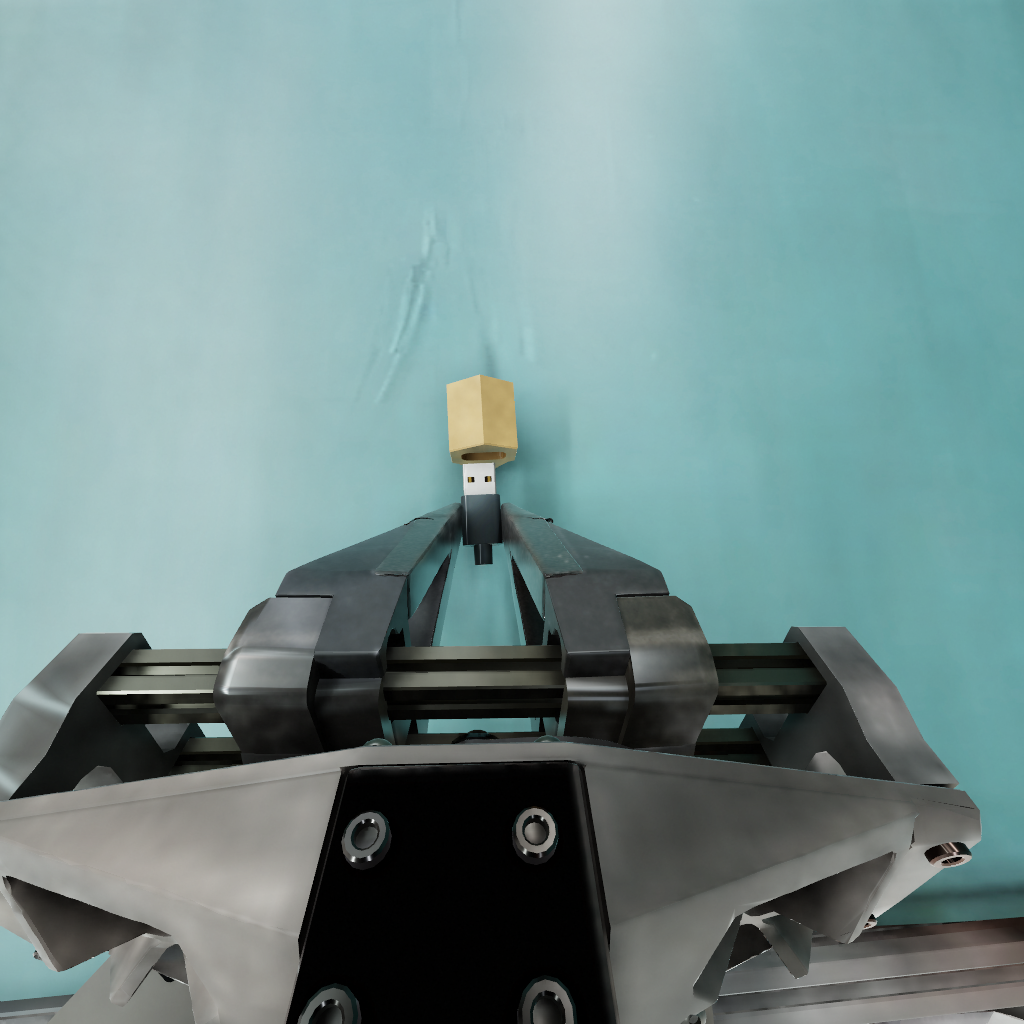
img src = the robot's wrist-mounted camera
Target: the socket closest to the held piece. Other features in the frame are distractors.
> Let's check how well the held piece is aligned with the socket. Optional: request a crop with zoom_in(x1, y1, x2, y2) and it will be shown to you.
zoom_in(350, 420, 550, 620)
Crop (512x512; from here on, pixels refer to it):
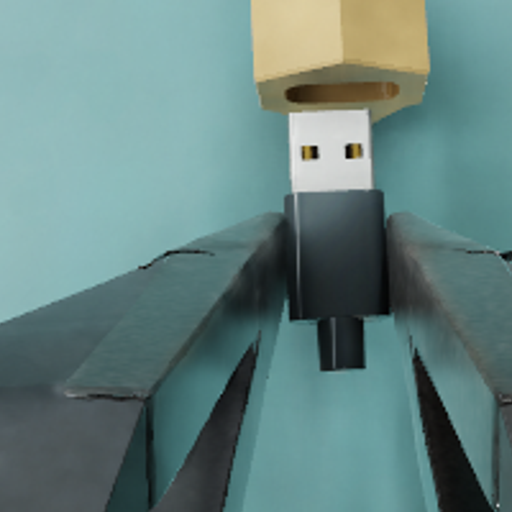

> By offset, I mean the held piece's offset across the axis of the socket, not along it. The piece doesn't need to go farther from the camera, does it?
Yes, it does.

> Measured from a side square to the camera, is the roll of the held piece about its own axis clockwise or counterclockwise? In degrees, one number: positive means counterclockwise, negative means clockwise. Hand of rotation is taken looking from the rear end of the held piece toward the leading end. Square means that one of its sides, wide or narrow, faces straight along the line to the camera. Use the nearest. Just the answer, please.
0

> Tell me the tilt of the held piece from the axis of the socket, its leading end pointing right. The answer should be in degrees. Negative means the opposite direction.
0
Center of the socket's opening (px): (342, 93)
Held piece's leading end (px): (329, 115)
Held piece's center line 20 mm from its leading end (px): (336, 251)
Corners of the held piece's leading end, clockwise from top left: (287, 112), (371, 109), (370, 118), (288, 122)
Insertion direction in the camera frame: [-0.07, -0.98, 0.17]
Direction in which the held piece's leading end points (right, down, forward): [-0.06, -0.98, 0.19]
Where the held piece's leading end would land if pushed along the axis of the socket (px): (328, 82)
